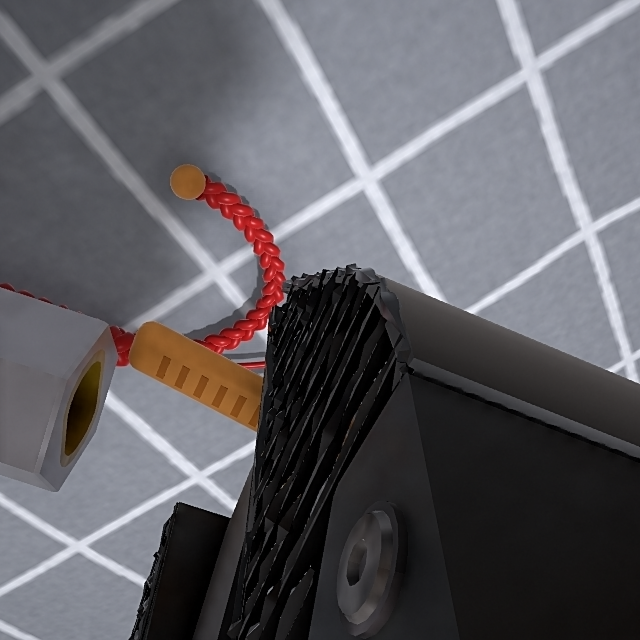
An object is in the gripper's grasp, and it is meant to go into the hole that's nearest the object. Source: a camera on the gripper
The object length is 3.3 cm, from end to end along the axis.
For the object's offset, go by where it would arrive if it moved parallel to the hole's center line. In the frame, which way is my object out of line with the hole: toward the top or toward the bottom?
top

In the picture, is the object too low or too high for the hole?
It's too high in the picture.

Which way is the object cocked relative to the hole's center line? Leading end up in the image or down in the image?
Up

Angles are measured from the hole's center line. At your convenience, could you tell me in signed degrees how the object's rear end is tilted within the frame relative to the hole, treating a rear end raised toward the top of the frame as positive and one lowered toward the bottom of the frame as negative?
-9°

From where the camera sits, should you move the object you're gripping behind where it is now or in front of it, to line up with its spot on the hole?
In front

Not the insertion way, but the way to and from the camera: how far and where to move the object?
3 mm closer to the camera

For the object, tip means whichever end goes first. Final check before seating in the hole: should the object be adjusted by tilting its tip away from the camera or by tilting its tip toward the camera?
It should be adjusted by tilting its tip 3° away from the camera.

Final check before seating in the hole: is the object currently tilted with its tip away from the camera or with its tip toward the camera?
It is tilted with its tip 3° toward the camera.

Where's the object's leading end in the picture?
(134, 339)

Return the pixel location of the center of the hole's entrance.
(83, 409)

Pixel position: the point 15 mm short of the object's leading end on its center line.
(240, 395)

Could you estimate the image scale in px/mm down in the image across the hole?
8.6

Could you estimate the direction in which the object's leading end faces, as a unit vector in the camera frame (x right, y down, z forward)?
[-0.88, -0.47, -0.04]

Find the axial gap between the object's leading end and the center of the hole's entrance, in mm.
2 mm

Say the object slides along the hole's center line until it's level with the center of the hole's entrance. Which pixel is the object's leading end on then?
(117, 334)

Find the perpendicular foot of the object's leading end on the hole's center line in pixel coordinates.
(100, 414)

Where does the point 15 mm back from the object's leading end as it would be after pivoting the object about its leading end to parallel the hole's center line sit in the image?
(248, 376)

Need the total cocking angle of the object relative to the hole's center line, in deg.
10°
